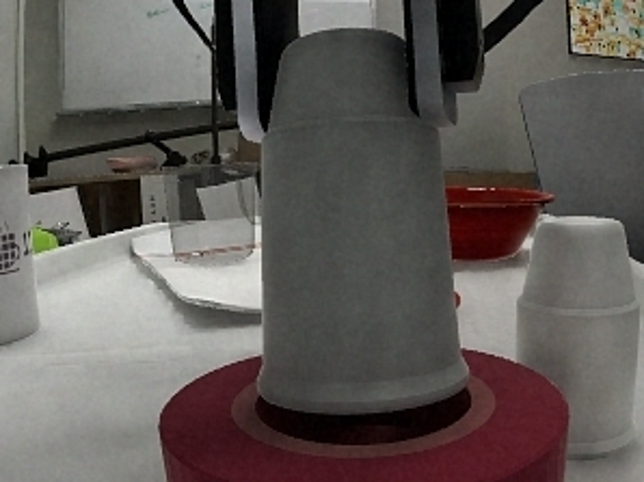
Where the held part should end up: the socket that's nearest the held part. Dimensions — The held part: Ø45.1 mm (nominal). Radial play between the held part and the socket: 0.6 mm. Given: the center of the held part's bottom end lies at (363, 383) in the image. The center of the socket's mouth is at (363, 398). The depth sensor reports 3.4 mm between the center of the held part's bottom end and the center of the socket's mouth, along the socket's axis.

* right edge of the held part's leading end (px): (468, 376)
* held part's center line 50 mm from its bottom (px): (350, 147)
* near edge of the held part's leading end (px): (364, 414)
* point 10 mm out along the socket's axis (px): (361, 354)
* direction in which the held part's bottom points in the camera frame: [0.05, 1.00, 0.04]
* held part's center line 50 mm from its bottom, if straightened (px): (355, 145)
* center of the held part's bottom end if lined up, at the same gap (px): (362, 384)
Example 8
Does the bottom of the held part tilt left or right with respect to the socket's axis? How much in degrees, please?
right, 1°
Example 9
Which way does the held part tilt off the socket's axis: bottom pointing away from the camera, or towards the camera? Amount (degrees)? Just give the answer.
towards, 6°
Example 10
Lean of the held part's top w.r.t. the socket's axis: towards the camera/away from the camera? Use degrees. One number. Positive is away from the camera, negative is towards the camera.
+6
